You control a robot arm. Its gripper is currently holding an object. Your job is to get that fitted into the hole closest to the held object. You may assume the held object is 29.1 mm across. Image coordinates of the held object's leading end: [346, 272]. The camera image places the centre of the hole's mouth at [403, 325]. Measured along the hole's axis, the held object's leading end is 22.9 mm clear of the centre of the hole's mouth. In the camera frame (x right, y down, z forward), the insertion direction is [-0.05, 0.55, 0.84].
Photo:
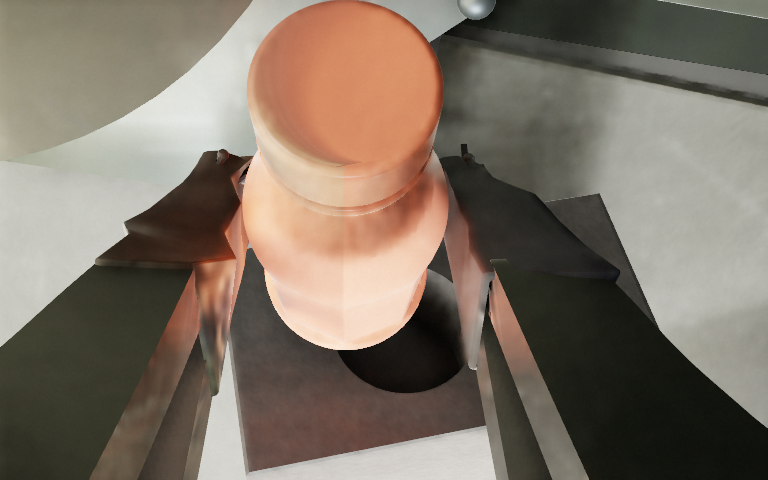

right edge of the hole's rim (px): [475, 331]
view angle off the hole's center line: 27.7 degrees
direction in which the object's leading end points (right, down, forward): [-0.04, 0.28, 0.96]
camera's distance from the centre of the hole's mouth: 17.6 cm
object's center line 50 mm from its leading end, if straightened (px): [349, 81]
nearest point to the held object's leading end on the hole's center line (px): [412, 268]
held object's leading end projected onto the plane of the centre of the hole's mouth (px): [345, 329]
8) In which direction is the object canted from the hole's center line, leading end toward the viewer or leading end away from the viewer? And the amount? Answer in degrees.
away, 16.9 degrees
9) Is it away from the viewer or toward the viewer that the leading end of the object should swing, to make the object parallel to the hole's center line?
toward
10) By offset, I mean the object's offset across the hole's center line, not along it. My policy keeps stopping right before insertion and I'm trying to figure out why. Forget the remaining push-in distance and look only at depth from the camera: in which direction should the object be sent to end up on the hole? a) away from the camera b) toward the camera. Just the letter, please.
a
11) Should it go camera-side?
No.
